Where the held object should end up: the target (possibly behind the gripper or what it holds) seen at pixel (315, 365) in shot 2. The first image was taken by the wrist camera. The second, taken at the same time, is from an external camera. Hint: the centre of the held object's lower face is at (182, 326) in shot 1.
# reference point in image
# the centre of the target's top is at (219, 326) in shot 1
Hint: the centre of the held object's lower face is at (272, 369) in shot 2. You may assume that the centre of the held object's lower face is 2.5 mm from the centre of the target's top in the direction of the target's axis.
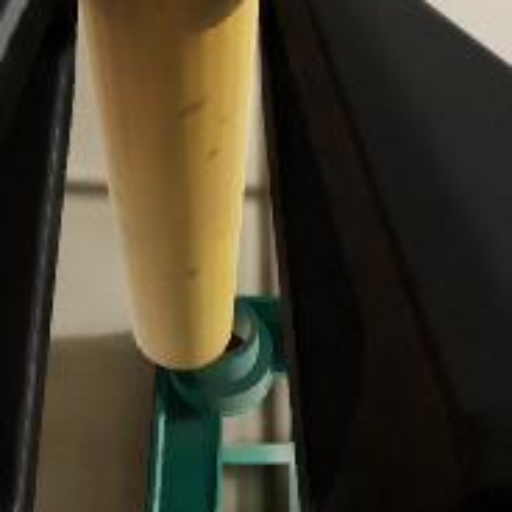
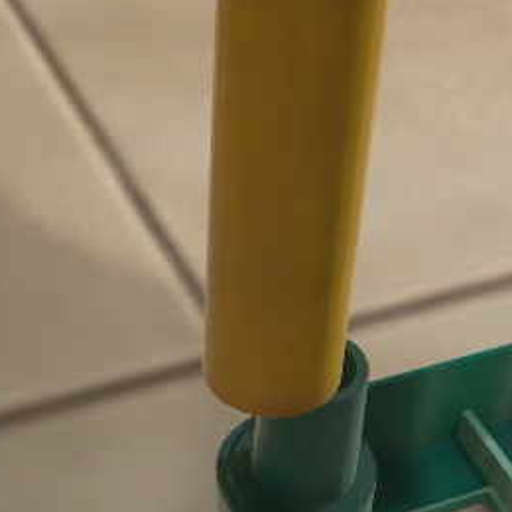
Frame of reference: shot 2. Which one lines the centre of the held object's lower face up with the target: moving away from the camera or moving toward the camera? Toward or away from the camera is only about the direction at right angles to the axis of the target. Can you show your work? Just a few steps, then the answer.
Shot 2: lower end at (272, 369), target at (315, 365)
Shot 1: lower end at (182, 326), target at (219, 326)
Let g be the gap along the axis, d the offset away from shot 2's camera, and s the offset to the right in shot 2
s ≈ -6.2 mm
In shot 2 it looks -1.2 mm out along the axis: 0.72 g + 0.69 d + 0.02 s = -1.2
In shot 1 it looks 0.0 mm out along the axis: 0.25 g + 0.84 d - 0.48 s = 0.0
Solving: g = 2.7 mm, d = -4.3 mm
=> Away
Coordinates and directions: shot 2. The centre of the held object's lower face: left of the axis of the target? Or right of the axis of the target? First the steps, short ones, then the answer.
Lower end at (272, 369), target at (315, 365)
Gap along the axis ≈ 2.5 mm
Pushed straight on, it lands at (271, 381)
Its miss has a component of 43.0 px left
Scale that way ≈ 6.95 px/mm
Offset = 43.0 / 6.95 = 6.2 mm
=> Left
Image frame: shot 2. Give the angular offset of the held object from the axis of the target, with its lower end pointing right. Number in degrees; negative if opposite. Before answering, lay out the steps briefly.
Lower end at (272, 369)
50 mm back along its center line: (299, 48)
If it were straight, that would be at (300, 55)
The difference has a component of 1.9 px left
At about 8.68 px/mm, that's 1.9 / 8.68 = 0.2 mm
Its top leans asin(0.2 / 50) = 0° that way
=> 0
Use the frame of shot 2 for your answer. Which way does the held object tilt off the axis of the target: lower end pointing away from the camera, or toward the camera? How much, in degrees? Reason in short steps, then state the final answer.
If it were straight, the held object would be seen about 46° from end-on
It's seen about 48° from end-on
Its top leans 48 - 46 = 2° away from the camera, so its lower end points toward the camera
=> Toward, 2 degrees
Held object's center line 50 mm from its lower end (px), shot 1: (178, 246)
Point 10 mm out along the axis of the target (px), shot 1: (220, 315)
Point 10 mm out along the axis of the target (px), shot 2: (322, 314)
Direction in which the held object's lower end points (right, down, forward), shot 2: [-0.09, 0.79, 0.61]
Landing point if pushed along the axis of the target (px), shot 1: (182, 329)
